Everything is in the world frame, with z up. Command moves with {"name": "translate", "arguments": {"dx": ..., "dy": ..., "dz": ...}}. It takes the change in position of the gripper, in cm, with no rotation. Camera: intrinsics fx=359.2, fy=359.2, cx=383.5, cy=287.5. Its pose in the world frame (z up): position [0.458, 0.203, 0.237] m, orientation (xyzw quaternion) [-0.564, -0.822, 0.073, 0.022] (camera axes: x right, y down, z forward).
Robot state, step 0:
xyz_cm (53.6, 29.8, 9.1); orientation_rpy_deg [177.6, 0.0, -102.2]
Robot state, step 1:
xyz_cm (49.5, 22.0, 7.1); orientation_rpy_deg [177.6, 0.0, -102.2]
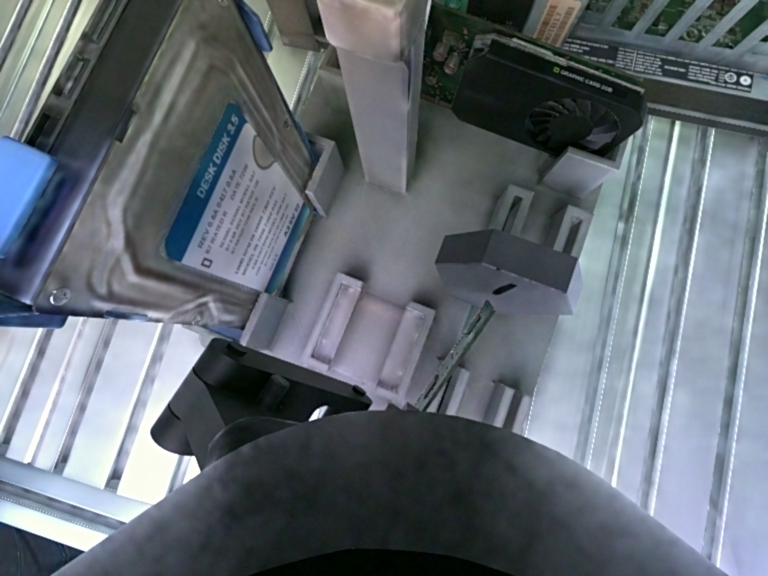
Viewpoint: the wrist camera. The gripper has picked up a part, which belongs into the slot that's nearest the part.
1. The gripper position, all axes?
(49.5, 22.0, 7.1)
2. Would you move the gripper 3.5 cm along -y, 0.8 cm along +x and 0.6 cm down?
{"name": "translate", "arguments": {"dx": 0.8, "dy": -3.5, "dz": -0.6}}
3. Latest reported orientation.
[177.6, 0.0, -102.2]
